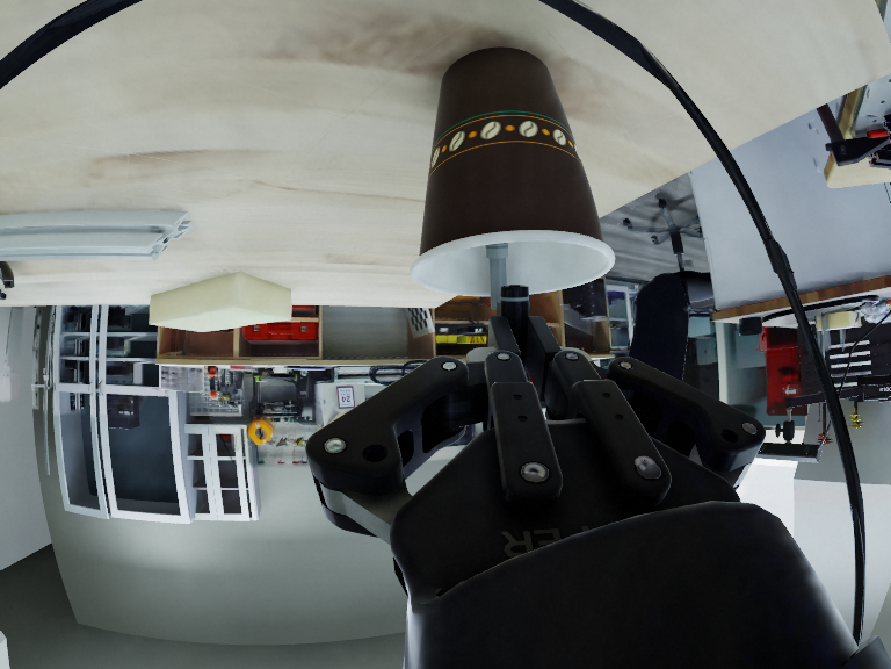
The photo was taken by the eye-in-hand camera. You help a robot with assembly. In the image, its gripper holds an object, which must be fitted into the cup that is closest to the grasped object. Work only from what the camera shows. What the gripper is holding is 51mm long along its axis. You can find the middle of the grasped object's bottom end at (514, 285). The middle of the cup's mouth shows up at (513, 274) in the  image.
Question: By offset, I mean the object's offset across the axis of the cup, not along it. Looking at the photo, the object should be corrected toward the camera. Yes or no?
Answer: Yes

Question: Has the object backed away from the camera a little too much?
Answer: Yes

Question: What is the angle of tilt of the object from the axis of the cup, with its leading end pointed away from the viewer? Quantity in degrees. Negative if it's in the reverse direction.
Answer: -18

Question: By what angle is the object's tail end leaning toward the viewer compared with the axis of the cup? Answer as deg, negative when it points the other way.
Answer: -18

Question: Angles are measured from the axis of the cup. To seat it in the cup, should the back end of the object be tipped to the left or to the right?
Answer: right
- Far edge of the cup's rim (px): (514, 294)
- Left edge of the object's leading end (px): (500, 285)
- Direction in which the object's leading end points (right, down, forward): [-0.03, -0.98, -0.20]
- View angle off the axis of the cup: 75°
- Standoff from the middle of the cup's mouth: 4 mm
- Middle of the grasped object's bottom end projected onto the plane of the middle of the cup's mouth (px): (513, 277)
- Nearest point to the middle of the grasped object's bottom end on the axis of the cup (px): (513, 283)
